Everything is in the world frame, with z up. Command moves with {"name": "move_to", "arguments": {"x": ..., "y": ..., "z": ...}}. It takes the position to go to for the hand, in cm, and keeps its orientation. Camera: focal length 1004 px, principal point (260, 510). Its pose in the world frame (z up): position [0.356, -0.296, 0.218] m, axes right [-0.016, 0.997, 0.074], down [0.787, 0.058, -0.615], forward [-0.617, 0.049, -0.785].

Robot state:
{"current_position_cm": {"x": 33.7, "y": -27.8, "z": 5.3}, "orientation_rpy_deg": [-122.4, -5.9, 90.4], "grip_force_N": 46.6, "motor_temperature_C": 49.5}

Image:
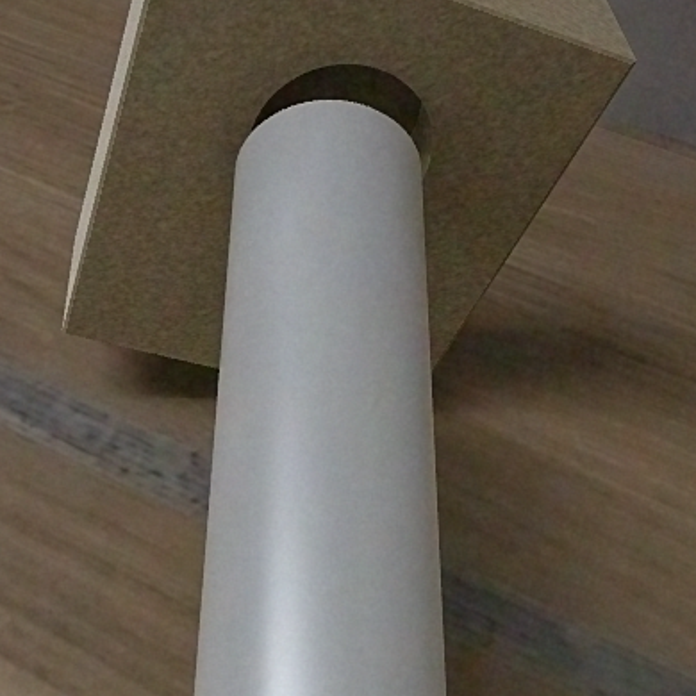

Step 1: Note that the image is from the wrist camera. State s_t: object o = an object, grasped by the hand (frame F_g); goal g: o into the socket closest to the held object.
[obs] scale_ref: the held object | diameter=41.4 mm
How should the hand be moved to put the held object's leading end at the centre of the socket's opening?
{"name": "move_to", "arguments": {"x": 32.6, "y": -27.5, "z": 5.1}}
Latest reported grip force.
46.6 N
